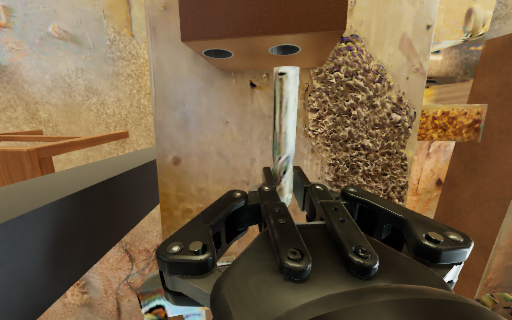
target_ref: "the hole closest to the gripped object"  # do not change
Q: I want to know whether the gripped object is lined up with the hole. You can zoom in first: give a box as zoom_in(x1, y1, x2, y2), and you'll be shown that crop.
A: zoom_in(230, 10, 380, 160)
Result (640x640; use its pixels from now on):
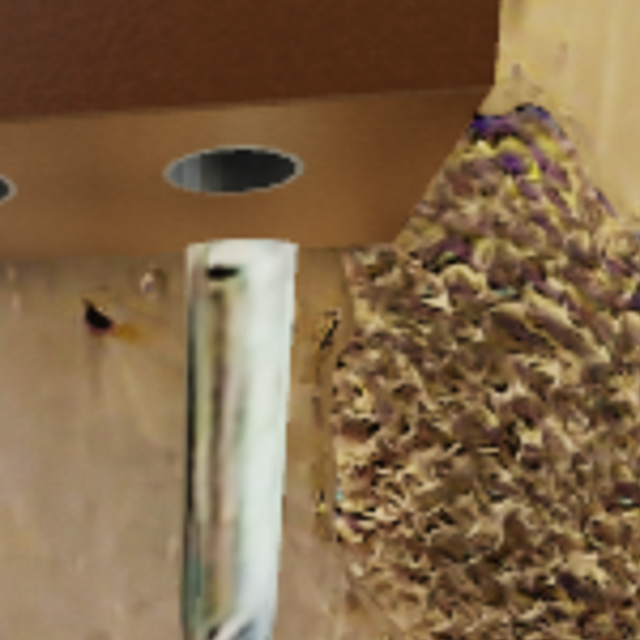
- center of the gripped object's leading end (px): [241, 247]
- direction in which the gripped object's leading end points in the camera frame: [0.00, -0.96, -0.30]
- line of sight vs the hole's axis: 72.6°
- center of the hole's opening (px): [232, 172]
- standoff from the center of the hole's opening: 11.3 mm
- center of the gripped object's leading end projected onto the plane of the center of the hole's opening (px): [243, 173]
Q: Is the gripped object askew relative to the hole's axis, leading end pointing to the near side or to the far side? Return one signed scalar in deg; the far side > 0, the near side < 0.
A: -6.3
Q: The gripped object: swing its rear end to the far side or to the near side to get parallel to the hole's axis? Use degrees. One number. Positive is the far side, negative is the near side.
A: -6.3
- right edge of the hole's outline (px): [296, 169]
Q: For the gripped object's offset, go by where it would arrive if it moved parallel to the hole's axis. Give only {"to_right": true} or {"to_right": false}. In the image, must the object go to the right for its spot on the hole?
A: {"to_right": false}
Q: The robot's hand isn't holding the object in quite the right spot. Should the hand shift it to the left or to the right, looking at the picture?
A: It should shift it to the left.
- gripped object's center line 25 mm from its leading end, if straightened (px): [237, 404]
